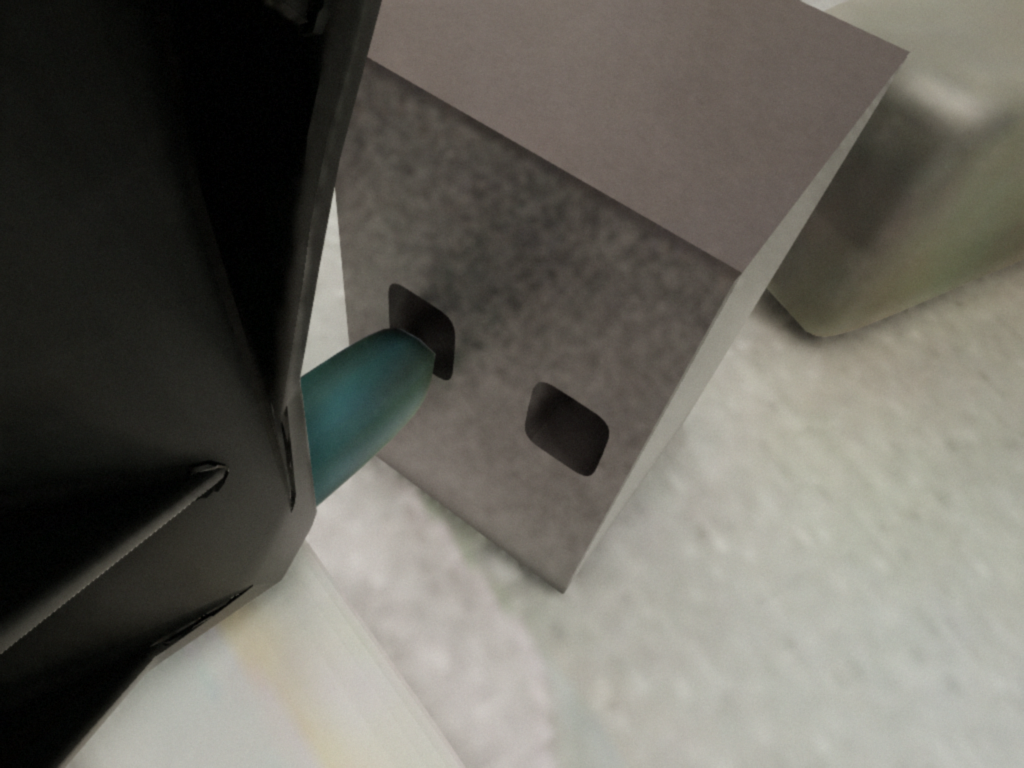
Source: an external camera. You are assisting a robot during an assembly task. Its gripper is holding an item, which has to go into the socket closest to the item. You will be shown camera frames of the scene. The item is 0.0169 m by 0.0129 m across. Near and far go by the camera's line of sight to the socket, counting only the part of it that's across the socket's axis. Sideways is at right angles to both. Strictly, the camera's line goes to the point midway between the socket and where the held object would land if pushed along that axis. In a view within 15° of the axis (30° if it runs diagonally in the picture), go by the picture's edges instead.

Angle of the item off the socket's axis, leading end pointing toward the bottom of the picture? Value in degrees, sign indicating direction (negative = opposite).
+5

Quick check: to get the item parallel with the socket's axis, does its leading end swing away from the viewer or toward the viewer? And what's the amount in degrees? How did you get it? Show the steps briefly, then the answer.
If it were straight, the item would be seen about 63° from end-on
It's seen about 54° from end-on
Its back end leans 63 - 54 = 9° toward the viewer, so its leading end points away from the viewer
Final answer: 9 deg toward

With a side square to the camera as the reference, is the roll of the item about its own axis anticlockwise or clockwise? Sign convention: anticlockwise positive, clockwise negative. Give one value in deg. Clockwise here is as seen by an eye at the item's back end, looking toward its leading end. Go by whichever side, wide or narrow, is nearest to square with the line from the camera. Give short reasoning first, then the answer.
Across its leading end, its midline runs from (398, 342) to (437, 372)
Square to the camera, that would run from (401, 336) to (433, 377)
So it's rolled about 23° anticlockwise
Final answer: +23

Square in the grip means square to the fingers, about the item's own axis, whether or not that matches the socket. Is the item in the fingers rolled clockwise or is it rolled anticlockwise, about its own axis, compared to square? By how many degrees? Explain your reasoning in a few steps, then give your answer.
Across its leading end, its midline runs from (398, 342) to (437, 372)
Square in the fingers, that would run from (397, 344) to (437, 370)
So it's rolled about 6° clockwise
Final answer: 6 deg clockwise

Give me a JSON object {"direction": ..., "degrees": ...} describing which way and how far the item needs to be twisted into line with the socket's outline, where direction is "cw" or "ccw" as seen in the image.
{"direction": "ccw", "degrees": 4}

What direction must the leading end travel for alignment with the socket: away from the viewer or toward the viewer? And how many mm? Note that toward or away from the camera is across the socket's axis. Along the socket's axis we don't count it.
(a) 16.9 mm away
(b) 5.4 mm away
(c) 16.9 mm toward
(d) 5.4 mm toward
d

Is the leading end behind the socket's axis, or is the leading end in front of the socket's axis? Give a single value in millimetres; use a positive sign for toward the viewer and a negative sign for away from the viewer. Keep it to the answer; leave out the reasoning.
-5.4
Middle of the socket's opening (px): (421, 333)
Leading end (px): (417, 357)
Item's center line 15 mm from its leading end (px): (356, 405)
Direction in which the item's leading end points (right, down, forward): [0.56, -0.52, 0.64]
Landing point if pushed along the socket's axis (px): (420, 355)
